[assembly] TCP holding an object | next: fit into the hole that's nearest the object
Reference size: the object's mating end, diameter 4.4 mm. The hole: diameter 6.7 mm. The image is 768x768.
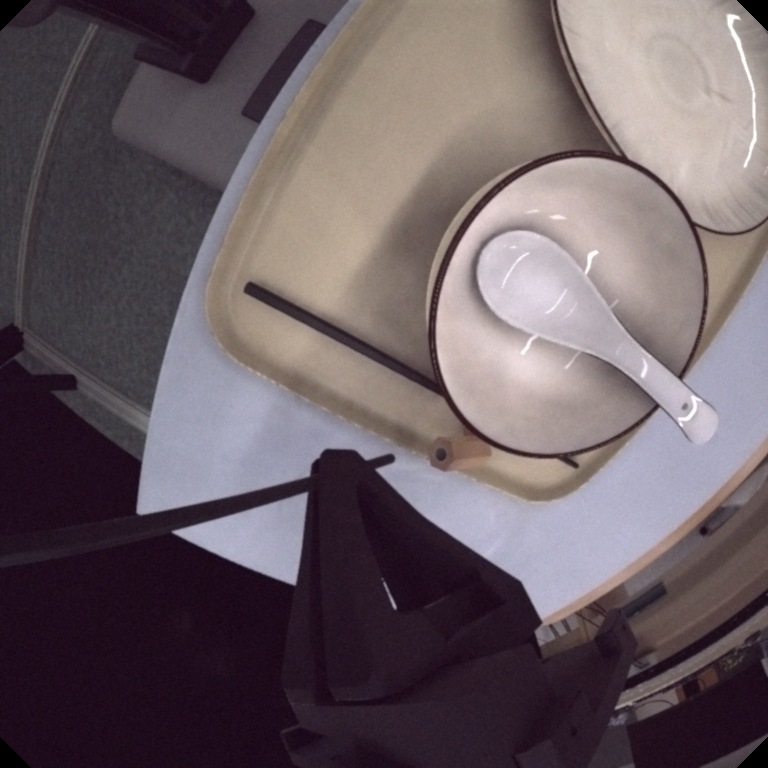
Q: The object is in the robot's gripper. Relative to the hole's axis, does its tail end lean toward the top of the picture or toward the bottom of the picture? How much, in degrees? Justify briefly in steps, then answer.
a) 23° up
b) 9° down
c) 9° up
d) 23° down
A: Leading end at (392, 457)
50 mm back along its center line: (295, 487)
If it were straight, that would be at (282, 462)
The difference has a component of 24.8 px toward the bottom of the picture
At about 3.2 px/mm, that's 24.8 / 3.2 = 7.8 mm
Its tail end leans asin(7.8 / 50) = 9° that way, so its leading end points toward the top of the picture
Answer: b

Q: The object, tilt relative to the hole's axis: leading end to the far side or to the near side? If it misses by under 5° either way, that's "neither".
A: Far side

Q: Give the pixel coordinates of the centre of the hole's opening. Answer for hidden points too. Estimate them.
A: (440, 454)

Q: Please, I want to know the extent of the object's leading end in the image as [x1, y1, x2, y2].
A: [388, 452, 396, 463]

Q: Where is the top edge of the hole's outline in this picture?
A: (440, 447)

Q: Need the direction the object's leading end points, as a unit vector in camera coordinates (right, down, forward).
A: [0.60, -0.03, 0.80]

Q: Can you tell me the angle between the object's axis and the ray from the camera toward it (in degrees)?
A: 38°

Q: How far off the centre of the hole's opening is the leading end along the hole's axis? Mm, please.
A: 33.1 mm

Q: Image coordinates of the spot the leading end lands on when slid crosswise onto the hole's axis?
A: (392, 458)

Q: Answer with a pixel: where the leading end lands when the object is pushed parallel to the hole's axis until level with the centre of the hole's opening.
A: (440, 454)

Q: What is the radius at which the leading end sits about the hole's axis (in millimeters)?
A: 0.1 mm
